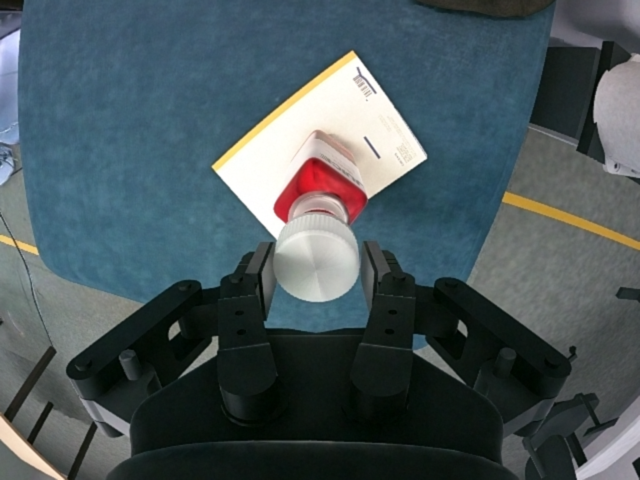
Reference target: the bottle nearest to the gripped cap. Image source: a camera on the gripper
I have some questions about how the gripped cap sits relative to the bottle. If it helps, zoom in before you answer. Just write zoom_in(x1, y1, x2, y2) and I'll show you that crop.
zoom_in(250, 180, 400, 330)
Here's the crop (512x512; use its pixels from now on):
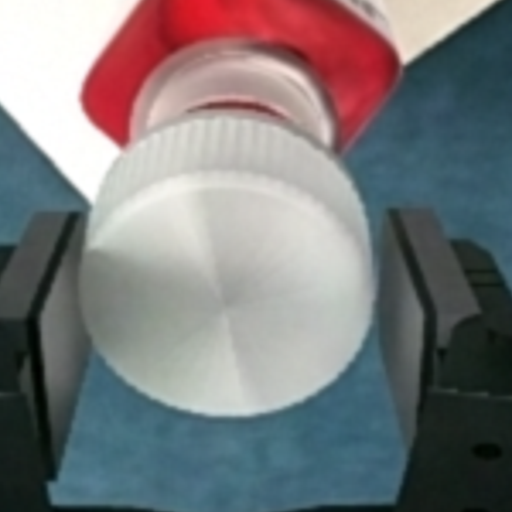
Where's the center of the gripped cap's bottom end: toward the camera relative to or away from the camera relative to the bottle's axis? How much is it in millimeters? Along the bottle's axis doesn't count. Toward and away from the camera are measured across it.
Toward, 9 mm
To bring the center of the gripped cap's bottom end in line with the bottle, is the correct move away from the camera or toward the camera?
Away
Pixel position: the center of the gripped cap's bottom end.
[229, 233]
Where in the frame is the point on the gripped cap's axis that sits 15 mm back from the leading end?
[227, 290]
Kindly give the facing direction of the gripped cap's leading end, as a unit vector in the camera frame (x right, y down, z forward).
[0.01, -0.50, 0.87]
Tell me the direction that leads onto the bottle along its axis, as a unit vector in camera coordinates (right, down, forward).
[0.01, -0.47, 0.88]
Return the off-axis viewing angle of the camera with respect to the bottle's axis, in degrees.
27 degrees
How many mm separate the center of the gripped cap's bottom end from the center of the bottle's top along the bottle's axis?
32 mm
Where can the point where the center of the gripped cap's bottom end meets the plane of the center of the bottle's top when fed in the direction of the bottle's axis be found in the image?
[232, 141]
